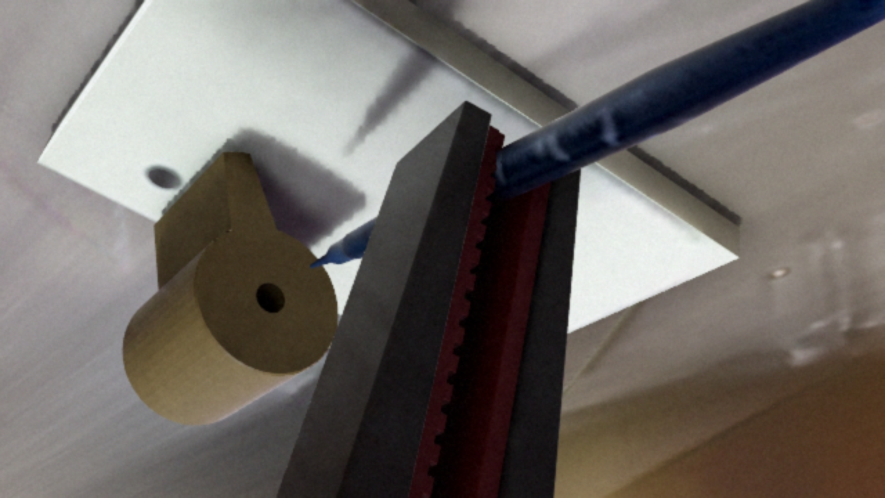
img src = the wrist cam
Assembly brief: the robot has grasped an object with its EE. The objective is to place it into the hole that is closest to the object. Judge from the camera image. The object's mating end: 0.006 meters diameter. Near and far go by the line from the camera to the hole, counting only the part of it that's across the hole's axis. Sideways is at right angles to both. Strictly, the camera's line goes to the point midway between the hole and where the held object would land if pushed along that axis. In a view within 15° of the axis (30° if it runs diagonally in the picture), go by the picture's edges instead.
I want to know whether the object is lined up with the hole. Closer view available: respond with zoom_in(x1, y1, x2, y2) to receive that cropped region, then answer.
zoom_in(200, 180, 400, 380)
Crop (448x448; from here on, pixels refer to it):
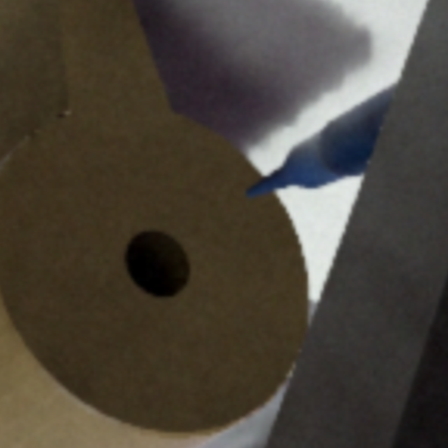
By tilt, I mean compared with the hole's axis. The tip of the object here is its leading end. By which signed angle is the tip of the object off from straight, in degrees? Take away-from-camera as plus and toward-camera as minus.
+17°
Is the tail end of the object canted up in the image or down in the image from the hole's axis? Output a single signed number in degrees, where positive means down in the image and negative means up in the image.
4
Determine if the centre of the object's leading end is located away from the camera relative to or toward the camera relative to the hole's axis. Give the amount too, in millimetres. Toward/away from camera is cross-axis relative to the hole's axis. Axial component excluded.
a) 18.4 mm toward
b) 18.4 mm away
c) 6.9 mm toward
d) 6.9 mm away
d
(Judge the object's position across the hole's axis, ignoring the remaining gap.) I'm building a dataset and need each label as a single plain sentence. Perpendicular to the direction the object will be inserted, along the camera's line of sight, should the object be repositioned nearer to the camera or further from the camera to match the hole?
It should be repositioned nearer to the camera.
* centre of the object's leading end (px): x=250, y=192
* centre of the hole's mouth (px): x=157, y=263
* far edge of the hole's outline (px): x=181, y=246
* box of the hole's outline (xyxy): [125, 230, 189, 297]
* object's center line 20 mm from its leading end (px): x=320, y=159
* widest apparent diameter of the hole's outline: 72 px
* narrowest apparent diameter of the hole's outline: 59 px
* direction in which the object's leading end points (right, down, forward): [-0.46, 0.18, 0.87]
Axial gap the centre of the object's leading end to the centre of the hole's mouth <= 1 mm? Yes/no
no
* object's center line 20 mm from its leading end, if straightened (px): x=354, y=115
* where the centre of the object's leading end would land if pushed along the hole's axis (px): x=199, y=230
